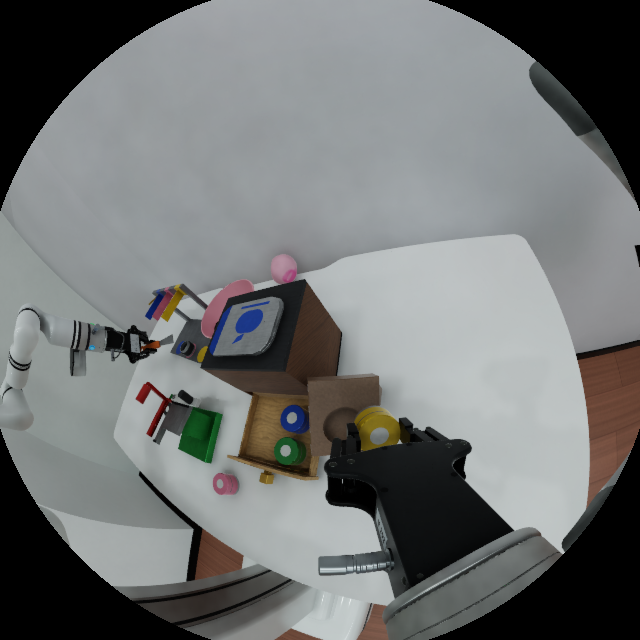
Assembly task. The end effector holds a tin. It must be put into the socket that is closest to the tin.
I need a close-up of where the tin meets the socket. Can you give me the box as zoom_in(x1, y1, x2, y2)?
zoom_in(300, 340, 440, 480)
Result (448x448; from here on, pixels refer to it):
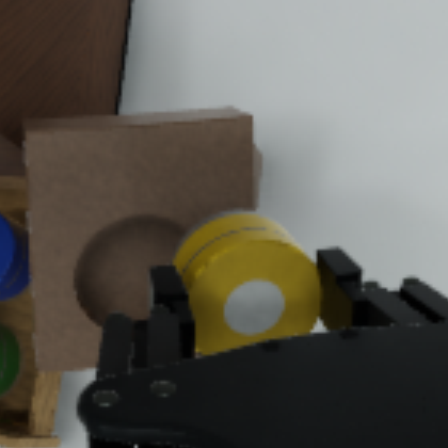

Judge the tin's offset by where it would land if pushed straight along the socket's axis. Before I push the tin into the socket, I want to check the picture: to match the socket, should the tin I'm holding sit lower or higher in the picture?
lower

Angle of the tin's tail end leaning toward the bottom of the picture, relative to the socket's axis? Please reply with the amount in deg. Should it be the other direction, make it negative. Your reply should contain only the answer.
+3

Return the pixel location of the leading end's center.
[233, 269]

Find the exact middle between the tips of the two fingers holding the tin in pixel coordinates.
[248, 290]

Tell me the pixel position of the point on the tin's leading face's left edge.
[168, 272]

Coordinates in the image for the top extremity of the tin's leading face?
[236, 209]

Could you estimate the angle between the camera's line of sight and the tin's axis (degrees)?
26°

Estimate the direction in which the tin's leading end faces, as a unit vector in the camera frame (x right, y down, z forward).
[0.01, 0.05, 1.00]

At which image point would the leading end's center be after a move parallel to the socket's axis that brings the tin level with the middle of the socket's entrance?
[204, 238]
